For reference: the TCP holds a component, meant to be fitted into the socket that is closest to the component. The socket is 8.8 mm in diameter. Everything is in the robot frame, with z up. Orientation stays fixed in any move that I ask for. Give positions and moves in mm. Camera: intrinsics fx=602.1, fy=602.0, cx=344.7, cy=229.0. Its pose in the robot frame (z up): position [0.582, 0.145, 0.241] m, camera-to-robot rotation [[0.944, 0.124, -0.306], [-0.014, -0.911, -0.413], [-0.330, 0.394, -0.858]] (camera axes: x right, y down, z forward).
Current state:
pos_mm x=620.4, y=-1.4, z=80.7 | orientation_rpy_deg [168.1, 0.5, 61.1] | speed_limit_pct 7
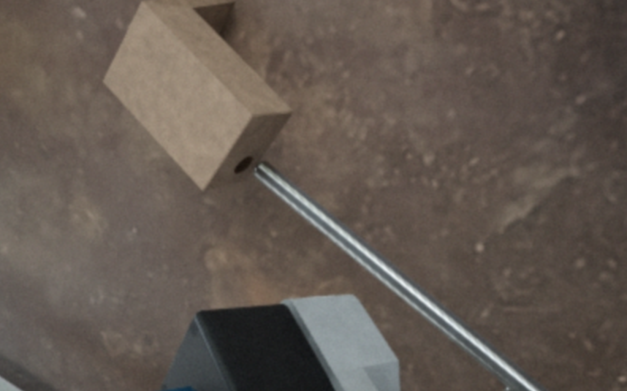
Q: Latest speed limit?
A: 7%
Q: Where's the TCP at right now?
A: x=620.4, y=-1.4, z=80.7
